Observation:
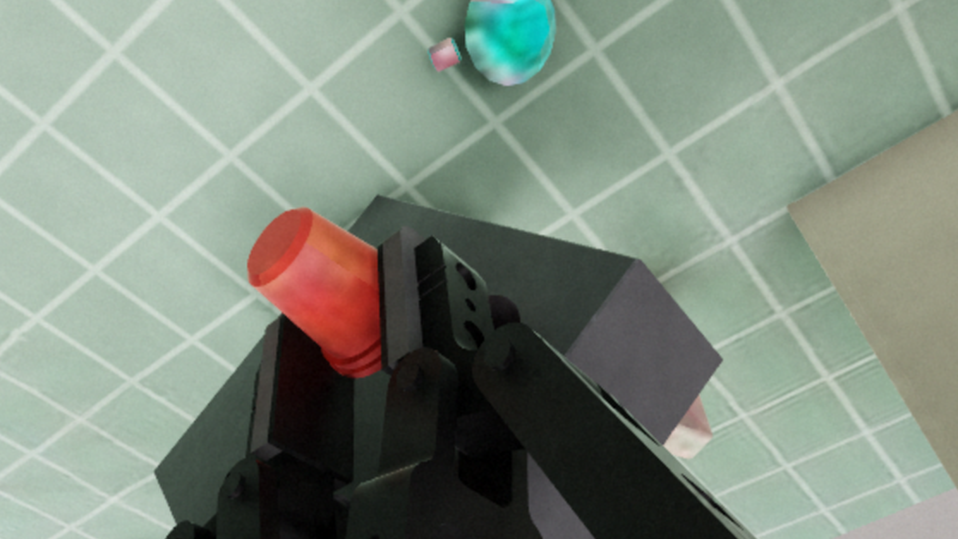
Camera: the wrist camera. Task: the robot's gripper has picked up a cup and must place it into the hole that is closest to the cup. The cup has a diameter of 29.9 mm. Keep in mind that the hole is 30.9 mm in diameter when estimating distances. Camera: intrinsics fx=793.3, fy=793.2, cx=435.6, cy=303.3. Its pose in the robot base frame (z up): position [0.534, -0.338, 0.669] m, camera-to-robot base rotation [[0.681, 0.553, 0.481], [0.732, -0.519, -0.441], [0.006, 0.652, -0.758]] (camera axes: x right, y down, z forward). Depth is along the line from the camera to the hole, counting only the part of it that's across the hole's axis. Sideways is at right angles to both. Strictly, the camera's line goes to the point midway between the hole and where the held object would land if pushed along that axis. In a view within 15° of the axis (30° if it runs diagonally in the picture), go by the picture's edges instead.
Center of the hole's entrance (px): (466, 347)
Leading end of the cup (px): (379, 319)
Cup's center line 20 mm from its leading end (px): (314, 271)
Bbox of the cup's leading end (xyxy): [332, 263, 429, 378]
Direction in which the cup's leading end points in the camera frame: [0.64, 0.51, 0.57]
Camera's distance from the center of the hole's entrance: 19.0 cm
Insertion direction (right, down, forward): [0.64, 0.58, 0.51]
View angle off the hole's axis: 56 degrees
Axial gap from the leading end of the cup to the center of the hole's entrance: 21.8 mm
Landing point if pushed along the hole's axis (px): (440, 371)
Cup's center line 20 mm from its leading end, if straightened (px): (316, 265)

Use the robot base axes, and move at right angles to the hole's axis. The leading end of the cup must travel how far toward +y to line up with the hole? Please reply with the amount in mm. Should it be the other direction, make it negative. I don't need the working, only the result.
8.3

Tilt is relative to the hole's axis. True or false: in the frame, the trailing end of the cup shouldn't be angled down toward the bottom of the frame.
True

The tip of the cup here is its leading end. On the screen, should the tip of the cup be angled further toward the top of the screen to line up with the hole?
No

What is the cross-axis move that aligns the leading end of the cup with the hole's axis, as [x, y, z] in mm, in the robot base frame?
[0.5, 8.3, -2.6]

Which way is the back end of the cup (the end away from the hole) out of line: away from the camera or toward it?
Toward it

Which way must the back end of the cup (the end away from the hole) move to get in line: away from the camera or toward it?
Away from the camera

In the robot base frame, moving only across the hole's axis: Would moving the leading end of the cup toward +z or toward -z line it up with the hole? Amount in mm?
2.6 mm -z
